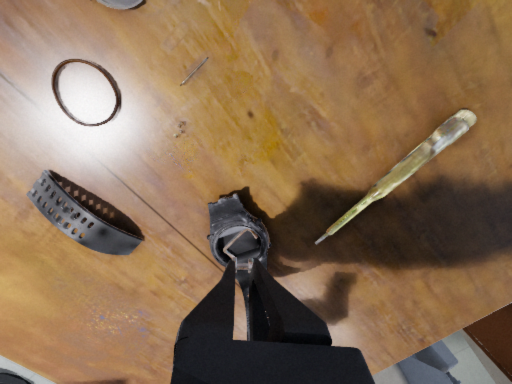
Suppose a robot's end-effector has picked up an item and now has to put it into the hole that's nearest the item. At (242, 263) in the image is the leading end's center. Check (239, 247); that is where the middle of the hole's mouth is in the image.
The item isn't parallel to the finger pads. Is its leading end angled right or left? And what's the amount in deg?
Unclear from this view: probably between 31° left and 14° right. I'd look again from closer, or from another side.

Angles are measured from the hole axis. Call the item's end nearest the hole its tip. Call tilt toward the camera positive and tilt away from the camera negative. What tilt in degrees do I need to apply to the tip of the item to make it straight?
-14°

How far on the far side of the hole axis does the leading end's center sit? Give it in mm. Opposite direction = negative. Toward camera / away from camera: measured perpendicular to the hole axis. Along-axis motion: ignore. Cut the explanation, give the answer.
-4.9

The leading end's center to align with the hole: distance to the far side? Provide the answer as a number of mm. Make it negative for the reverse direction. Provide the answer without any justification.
4.9

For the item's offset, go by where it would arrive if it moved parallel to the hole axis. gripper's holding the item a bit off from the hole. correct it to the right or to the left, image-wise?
to the left

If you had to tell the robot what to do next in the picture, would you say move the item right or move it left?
I'd say move it left.
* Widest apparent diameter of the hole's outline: 46 px
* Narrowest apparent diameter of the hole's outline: 38 px
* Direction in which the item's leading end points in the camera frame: [-0.03, -0.58, 0.81]
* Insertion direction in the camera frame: [-0.06, -0.38, 0.92]
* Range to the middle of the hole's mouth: 20.2 cm
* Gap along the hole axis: 26.0 mm
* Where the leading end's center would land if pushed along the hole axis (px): (242, 241)
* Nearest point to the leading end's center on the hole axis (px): (239, 269)
